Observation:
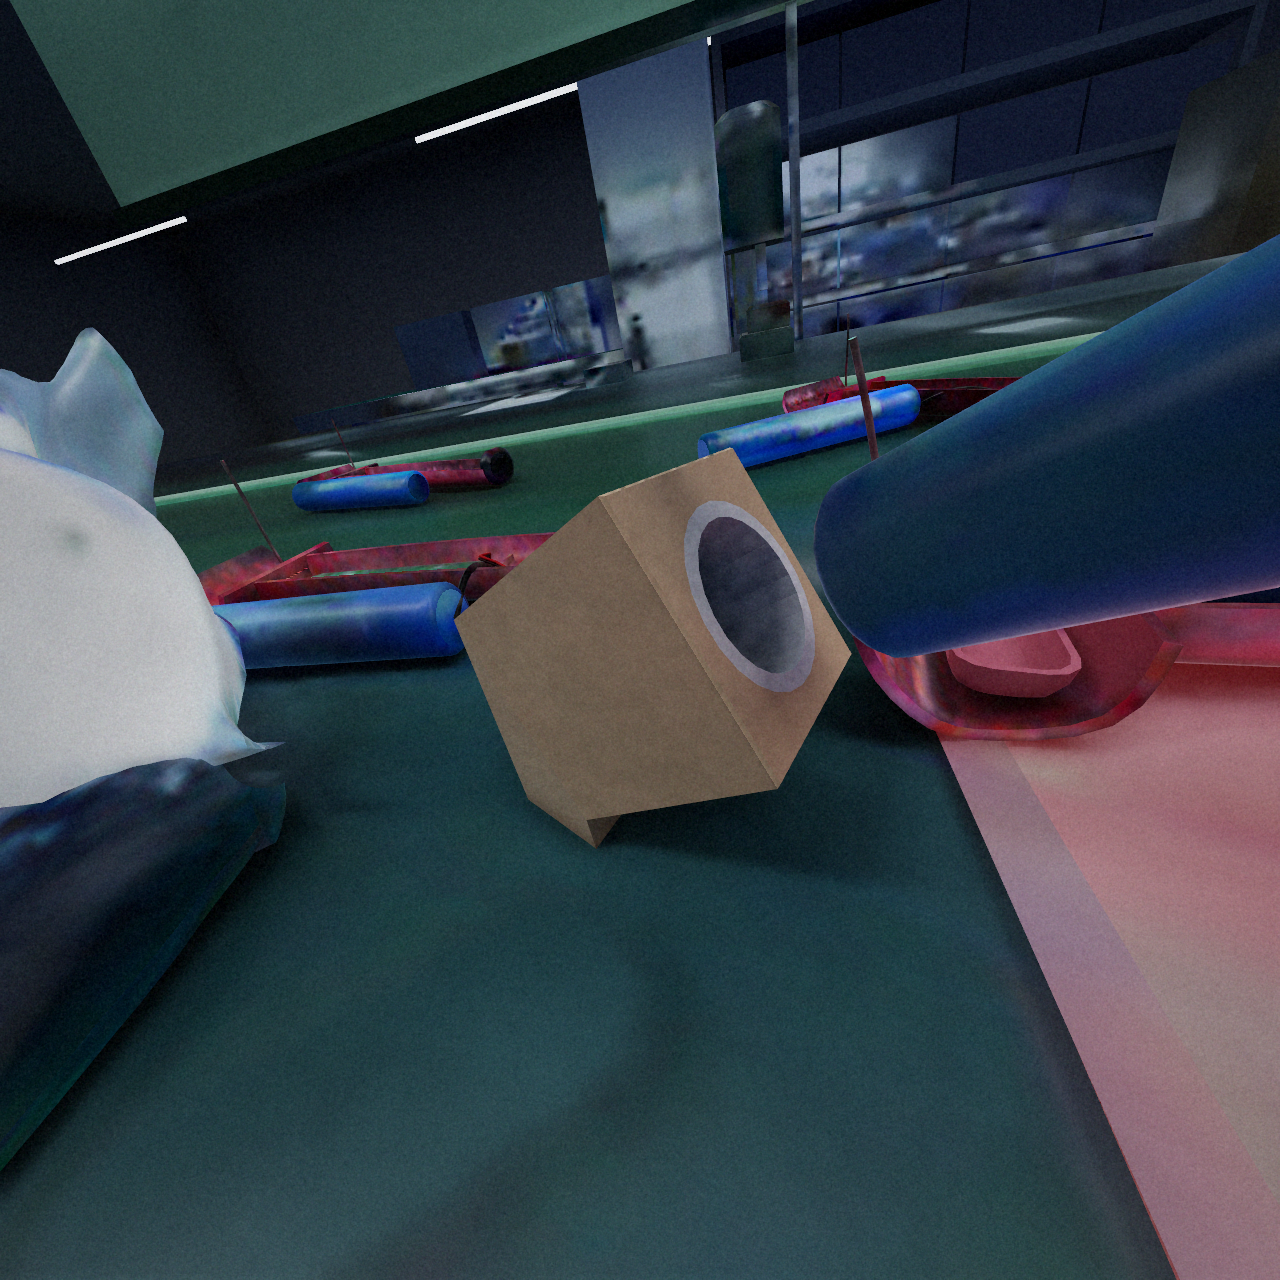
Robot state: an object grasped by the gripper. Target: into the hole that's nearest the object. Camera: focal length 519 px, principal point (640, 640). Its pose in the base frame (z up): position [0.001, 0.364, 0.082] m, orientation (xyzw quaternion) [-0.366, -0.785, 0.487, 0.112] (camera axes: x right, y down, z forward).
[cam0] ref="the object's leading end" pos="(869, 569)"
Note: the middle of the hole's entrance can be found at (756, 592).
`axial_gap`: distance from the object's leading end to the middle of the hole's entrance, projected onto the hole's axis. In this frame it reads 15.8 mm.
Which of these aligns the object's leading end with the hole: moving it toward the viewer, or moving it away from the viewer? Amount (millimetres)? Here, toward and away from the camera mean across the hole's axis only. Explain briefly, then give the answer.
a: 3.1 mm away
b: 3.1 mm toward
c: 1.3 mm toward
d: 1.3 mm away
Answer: Leading end at (869, 569), hole at (756, 592)
Gap along the axis ≈ 15.8 mm
Pushed straight in, it lands at (770, 613)
Its miss has a component of 4.1 px away from the viewer
Scale that way ≈ 3.25 px/mm
Offset = 4.1 / 3.25 = 1.3 mm
=> c
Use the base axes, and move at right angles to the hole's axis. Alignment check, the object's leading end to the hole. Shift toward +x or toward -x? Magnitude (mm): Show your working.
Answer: Move toward the bottom of the picture ≈ -3.7 mm, along [0.14, 0.54, -0.83]
Move away from the viewer ≈ -1.3 mm, along [-0.95, -0.14, -0.26]
x: -3.7 × 0.14 + -1.3 × -0.95 = 0.7 mm
=> +x, 0.7 mm
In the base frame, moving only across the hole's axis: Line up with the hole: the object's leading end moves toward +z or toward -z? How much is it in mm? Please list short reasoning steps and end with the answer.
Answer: Move toward the bottom of the picture ≈ -3.7 mm, along [0.14, 0.54, -0.83]
Move away from the viewer ≈ -1.3 mm, along [-0.95, -0.14, -0.26]
z: -3.7 × -0.83 + -1.3 × -0.26 = 3.4 mm
=> +z, 3.4 mm
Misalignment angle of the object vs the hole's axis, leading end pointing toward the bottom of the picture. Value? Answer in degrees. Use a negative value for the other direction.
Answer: -3
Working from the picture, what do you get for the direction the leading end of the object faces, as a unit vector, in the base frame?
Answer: [0.02, -0.87, -0.50]
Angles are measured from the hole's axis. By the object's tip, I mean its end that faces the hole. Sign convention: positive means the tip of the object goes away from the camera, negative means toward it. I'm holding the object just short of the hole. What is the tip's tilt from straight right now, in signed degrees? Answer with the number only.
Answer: 14
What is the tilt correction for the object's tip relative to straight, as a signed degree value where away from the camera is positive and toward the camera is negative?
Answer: -14°
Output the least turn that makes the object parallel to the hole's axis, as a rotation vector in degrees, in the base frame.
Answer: [1, -7, 12]
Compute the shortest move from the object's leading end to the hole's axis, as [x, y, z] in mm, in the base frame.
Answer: [0.7, -1.8, 3.4]
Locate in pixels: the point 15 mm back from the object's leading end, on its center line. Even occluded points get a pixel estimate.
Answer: (990, 525)
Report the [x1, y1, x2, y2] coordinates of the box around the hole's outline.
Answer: [698, 516, 805, 673]
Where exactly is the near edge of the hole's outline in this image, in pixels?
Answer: (711, 611)
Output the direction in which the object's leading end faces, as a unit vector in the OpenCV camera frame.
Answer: [-0.51, 0.21, 0.83]
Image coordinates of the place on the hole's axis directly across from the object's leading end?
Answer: (853, 545)
